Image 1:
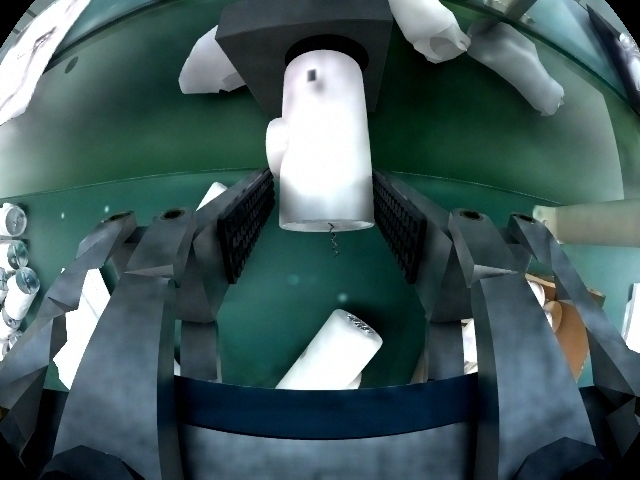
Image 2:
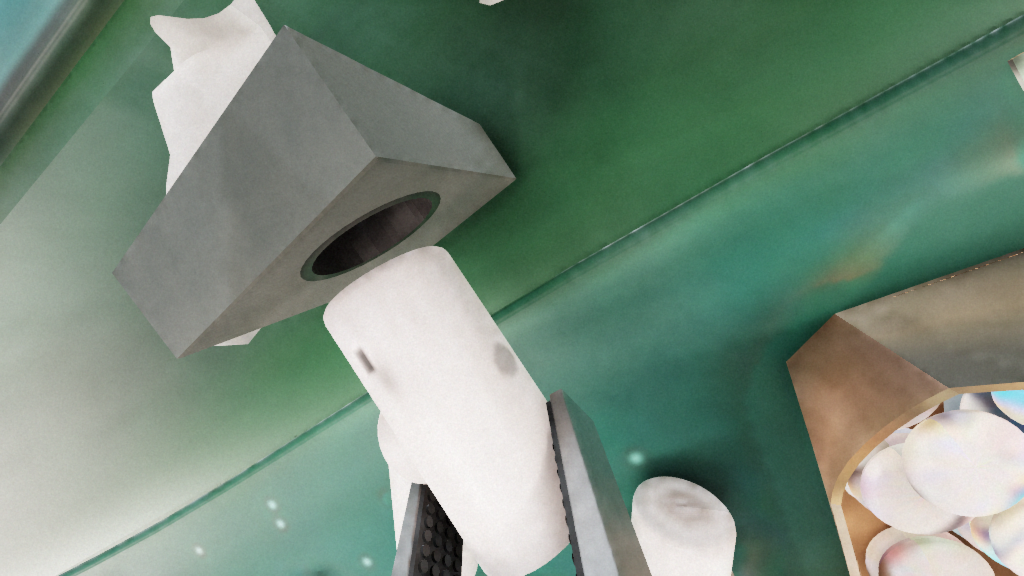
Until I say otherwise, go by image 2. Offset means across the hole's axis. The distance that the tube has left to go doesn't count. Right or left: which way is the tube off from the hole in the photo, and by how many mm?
Left, 5.6 mm
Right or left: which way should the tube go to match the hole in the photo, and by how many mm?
Right, 5.6 mm
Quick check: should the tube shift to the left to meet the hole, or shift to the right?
It should shift to the right.
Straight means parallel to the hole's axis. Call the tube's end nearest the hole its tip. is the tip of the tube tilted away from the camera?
yes
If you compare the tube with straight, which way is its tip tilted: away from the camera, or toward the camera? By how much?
Away from the camera, 5 degrees
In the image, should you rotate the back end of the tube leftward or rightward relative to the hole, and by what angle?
Rightward, 2°
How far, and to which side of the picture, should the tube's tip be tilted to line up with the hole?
2° to the left
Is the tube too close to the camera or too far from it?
Too close
